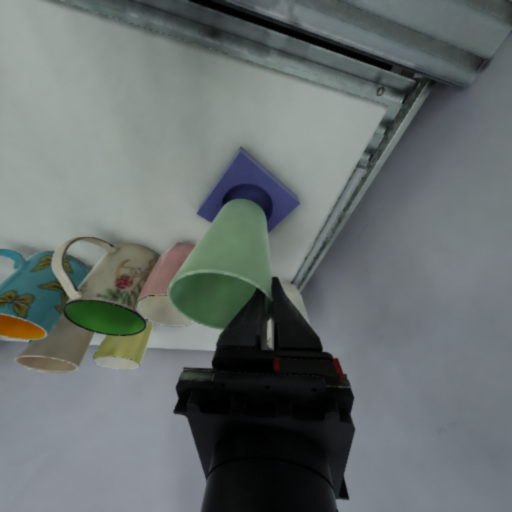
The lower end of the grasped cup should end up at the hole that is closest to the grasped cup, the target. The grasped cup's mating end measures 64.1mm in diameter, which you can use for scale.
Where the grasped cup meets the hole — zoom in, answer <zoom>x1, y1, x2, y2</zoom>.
<zoom>150, 150, 330, 330</zoom>
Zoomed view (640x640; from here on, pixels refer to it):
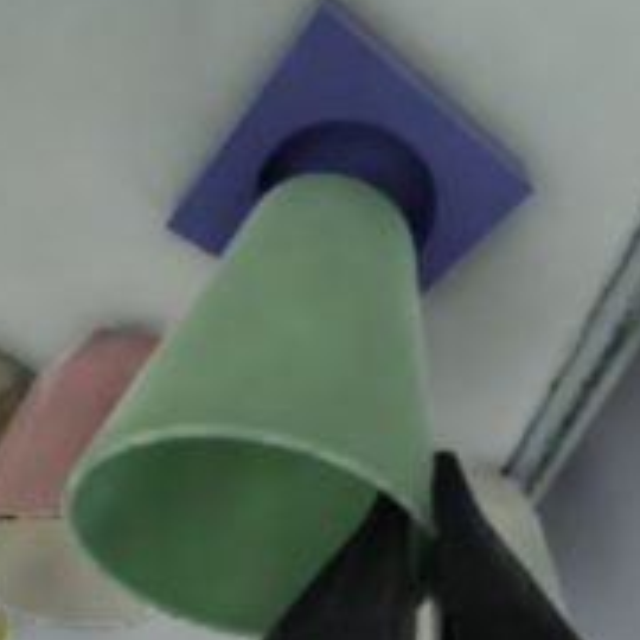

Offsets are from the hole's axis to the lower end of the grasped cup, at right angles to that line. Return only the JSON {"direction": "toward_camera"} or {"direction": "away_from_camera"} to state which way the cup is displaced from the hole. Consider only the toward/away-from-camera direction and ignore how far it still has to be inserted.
{"direction": "away_from_camera"}

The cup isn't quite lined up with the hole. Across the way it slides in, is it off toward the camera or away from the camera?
away

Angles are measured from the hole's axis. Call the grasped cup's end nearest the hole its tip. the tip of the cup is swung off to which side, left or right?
right

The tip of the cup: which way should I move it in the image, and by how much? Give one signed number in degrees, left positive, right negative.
7°
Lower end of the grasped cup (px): (331, 247)
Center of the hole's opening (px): (345, 209)
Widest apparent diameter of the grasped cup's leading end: 165 px
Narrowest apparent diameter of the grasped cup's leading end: 137 px
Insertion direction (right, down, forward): [-0.03, -0.69, 0.72]
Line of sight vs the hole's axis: 30°
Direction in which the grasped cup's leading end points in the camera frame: [0.10, -0.69, 0.72]
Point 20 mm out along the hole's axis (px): (345, 239)
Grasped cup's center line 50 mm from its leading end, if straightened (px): (328, 335)
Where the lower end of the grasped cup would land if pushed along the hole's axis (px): (331, 229)
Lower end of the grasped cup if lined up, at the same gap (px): (345, 227)
